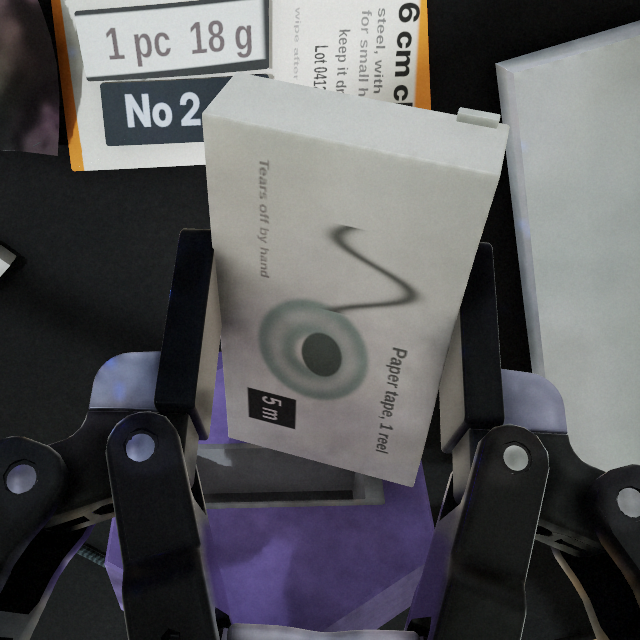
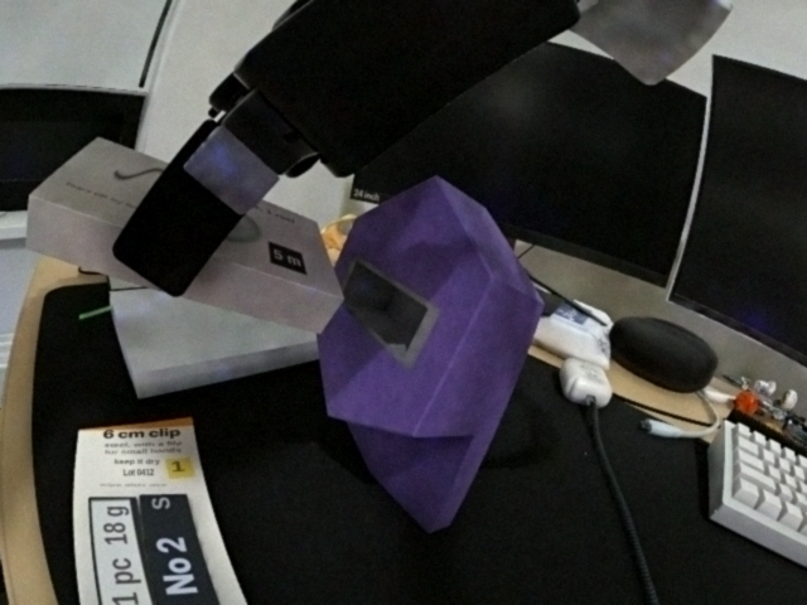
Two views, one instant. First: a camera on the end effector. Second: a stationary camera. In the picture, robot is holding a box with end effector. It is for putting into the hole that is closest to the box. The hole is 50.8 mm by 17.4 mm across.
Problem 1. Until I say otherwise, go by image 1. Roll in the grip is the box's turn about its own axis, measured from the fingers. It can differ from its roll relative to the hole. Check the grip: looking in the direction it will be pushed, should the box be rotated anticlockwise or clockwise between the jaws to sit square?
It should be rotated anticlockwise between the jaws.
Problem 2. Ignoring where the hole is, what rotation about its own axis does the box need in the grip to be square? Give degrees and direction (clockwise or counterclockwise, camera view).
14° counterclockwise
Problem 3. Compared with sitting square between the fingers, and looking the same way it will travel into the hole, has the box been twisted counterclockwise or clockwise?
clockwise
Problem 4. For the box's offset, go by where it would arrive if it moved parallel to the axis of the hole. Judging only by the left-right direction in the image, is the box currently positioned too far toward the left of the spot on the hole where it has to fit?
No
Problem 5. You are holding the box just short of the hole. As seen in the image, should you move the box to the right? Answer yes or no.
No
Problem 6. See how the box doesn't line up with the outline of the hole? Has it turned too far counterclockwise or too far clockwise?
clockwise
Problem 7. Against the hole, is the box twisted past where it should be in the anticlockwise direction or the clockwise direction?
clockwise
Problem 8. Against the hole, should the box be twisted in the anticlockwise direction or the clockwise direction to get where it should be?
anticlockwise
